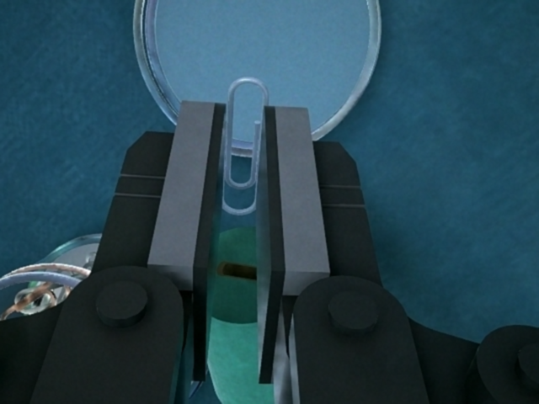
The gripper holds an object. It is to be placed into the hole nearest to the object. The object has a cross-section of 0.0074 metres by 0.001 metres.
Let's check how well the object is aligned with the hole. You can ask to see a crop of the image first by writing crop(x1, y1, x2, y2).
crop(80, 0, 400, 320)
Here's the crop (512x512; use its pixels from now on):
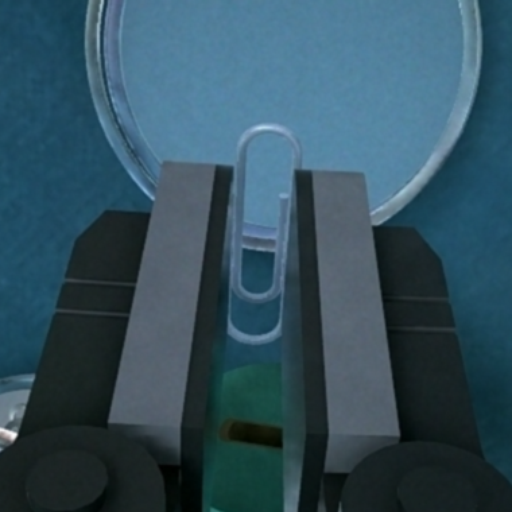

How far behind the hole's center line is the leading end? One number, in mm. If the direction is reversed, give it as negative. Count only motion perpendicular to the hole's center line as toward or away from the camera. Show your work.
Leading end at (253, 343), hole at (266, 435)
Gap along the axis ≈ 11.8 mm
Pushed straight in, it lands at (263, 407)
Its miss has a component of 27.8 px away from the viewer
Scale that way ≈ 6.7 px/mm
Offset = 27.8 / 6.7 = 4.1 mm
So: 4.1

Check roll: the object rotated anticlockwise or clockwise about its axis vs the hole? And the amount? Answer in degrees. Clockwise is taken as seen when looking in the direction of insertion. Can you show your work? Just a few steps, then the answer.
Across its leading end, its midline runs from (226, 341) to (279, 344)
Matched to the hole, that would run from (228, 337) to (278, 348)
So it's rolled about 13° anticlockwise
So: 13 deg anticlockwise

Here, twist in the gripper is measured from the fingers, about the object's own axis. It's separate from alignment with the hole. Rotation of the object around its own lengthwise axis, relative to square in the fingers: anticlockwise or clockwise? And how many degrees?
1 deg clockwise

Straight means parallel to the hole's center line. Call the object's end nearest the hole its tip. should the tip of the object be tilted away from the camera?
yes

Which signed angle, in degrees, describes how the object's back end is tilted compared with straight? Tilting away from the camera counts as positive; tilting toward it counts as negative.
+5°

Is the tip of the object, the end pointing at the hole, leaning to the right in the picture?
No

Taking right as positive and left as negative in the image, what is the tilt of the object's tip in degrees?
-9°
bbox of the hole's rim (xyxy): [225, 420, 306, 451]
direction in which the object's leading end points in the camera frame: [-0.07, 0.75, 0.65]
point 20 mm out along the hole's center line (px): (248, 320)
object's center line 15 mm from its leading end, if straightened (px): (238, 245)
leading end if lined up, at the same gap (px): (256, 371)
